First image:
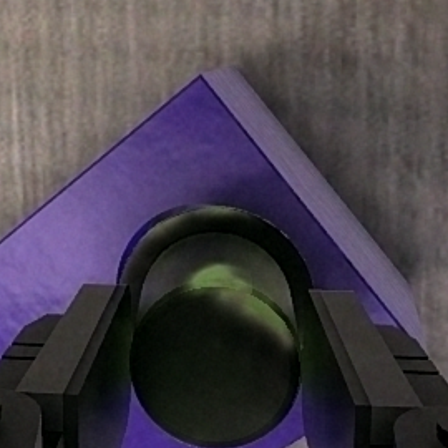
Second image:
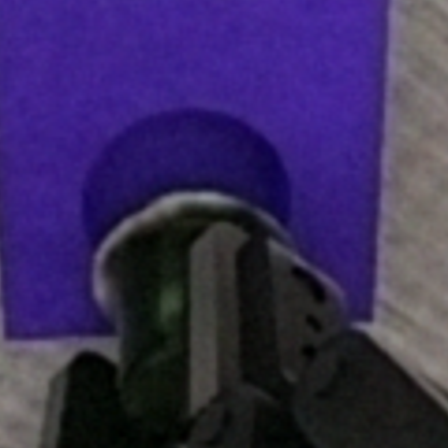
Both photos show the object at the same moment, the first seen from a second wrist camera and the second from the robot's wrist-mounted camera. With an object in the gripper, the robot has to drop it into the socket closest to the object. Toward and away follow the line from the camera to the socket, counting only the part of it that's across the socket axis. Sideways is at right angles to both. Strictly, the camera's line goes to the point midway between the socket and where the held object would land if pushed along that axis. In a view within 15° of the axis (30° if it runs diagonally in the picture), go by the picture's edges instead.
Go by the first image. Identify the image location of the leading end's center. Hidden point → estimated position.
[215, 302]
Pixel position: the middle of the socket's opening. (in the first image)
[205, 295]
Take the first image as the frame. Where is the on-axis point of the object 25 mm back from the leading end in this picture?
[215, 359]
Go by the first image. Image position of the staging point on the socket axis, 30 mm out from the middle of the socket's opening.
[167, 366]
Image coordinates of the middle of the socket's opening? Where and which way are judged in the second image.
[186, 205]
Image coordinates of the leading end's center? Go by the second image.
[195, 273]
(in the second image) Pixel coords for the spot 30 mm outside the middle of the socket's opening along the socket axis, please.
[202, 296]
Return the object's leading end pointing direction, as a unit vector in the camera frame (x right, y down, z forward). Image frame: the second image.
[0.01, -0.52, 0.85]
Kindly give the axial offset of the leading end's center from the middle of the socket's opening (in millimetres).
13.1 mm
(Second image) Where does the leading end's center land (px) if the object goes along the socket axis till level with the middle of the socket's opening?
[189, 235]
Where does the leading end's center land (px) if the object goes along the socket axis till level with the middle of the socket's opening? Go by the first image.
[227, 277]
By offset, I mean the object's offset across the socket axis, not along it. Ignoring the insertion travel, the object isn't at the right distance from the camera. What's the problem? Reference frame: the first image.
It's too close to the camera.
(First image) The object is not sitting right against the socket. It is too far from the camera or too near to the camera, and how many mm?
Too near to the camera, by 5.6 mm.
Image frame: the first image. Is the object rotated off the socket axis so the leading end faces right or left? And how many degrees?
Left, 8 degrees
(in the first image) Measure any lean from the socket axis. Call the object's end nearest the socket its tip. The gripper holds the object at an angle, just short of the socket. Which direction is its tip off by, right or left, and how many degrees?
Left, 8 degrees
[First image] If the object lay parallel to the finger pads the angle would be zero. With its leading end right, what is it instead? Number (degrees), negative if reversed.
0
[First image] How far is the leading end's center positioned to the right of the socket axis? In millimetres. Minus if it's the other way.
2.1
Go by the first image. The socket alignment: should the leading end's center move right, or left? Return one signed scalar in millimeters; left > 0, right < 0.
2.1
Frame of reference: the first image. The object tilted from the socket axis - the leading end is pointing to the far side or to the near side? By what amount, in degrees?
Far side, 8 degrees
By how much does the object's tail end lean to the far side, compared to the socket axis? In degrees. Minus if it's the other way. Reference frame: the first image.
-8
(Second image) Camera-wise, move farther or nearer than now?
Nearer
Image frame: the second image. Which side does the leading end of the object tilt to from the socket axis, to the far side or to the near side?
Near side
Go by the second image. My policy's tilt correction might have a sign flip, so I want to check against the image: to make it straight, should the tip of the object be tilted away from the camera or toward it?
The tip should be tilted away from the camera.
